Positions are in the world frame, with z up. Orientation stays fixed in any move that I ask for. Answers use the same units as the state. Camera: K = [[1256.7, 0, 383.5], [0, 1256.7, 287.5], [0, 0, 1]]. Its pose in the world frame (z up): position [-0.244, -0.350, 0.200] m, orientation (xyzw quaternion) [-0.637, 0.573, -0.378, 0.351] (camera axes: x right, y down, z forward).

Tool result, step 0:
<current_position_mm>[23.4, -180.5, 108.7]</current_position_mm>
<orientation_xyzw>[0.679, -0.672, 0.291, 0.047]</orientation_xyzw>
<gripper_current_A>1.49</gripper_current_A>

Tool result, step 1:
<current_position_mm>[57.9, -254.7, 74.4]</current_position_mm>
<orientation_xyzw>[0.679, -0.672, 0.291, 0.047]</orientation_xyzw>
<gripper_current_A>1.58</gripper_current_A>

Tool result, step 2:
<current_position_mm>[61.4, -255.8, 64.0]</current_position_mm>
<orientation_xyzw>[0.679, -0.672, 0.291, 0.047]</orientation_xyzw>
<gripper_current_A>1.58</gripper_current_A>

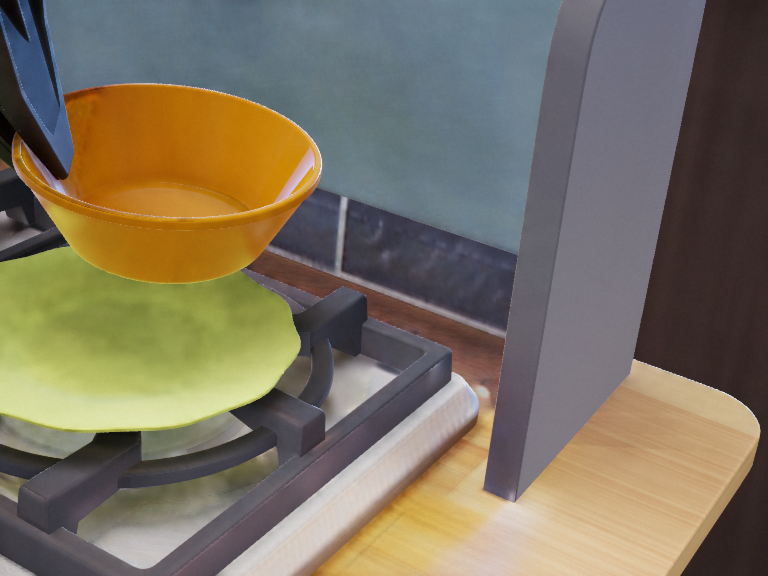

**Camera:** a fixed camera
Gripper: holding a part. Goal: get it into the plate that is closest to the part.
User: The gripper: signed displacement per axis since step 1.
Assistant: [3.5, -1.1, -10.4]

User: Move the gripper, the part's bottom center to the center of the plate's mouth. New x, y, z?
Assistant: [46.9, -248.7, 43.3]
